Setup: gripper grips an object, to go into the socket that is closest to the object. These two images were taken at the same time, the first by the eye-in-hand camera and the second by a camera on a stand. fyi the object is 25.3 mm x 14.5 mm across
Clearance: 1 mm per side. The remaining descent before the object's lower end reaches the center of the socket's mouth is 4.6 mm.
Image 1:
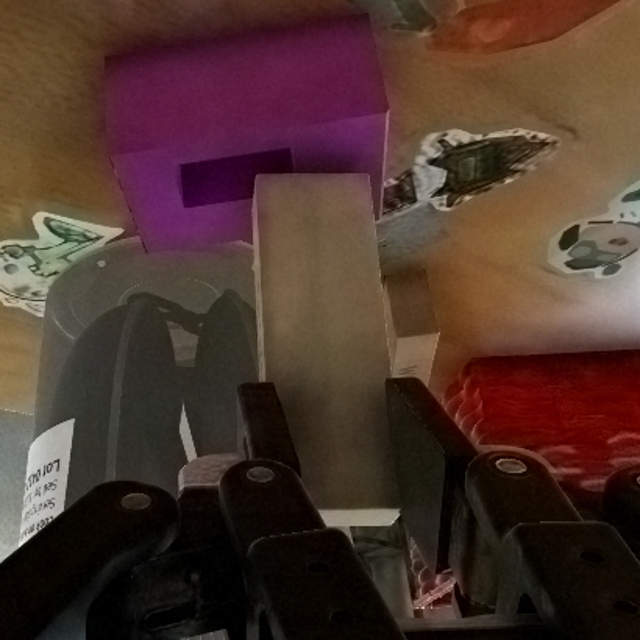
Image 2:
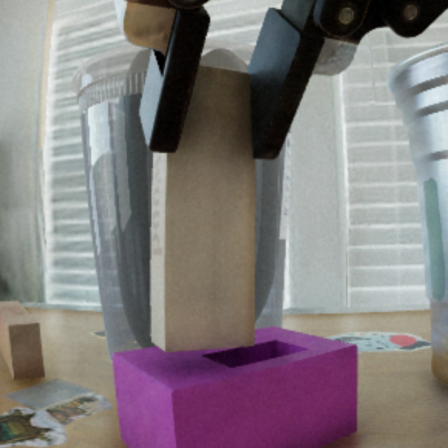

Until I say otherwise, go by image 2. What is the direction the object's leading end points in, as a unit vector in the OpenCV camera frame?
[0.00, 1.00, -0.09]
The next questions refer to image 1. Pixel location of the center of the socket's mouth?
(236, 179)
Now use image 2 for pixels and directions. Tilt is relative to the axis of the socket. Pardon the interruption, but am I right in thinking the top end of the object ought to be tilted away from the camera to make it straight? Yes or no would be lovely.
No
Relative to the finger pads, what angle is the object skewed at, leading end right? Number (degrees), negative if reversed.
-1
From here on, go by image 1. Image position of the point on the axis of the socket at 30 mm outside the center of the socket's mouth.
(249, 291)
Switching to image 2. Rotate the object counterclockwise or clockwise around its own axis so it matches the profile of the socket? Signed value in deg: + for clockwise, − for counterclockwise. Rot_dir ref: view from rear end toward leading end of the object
-9
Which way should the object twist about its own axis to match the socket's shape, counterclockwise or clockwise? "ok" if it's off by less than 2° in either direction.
Counterclockwise
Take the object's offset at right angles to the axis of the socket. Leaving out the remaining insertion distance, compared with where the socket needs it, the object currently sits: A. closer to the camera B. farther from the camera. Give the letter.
A
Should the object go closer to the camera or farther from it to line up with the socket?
Farther
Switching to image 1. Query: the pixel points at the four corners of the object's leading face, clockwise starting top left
(255, 172), (369, 172), (358, 209), (251, 209)
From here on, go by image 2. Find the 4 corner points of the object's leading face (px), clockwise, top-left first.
(150, 342), (233, 337), (255, 346), (165, 353)
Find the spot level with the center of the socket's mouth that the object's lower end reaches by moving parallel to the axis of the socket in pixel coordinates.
(203, 360)
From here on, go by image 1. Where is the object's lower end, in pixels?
(308, 191)
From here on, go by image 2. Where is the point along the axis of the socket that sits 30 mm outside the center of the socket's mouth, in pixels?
(251, 249)
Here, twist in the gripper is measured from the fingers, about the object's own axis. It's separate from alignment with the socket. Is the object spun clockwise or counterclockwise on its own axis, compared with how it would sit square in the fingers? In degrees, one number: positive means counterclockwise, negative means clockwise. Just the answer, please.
+1
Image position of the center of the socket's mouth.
(255, 352)
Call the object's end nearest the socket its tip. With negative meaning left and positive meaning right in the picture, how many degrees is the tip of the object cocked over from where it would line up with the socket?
-2°
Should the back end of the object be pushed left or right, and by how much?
Left, 2°
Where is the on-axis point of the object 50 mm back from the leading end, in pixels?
(203, 162)
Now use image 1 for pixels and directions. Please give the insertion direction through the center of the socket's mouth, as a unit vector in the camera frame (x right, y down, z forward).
[-0.07, -0.90, 0.43]
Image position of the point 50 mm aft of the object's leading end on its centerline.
(324, 394)
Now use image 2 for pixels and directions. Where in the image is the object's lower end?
(202, 344)
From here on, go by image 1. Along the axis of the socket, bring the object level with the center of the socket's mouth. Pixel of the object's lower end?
(306, 175)
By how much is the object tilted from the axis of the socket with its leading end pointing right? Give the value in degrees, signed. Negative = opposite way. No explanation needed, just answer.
+4
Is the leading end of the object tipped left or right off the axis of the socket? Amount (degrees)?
Right, 4°
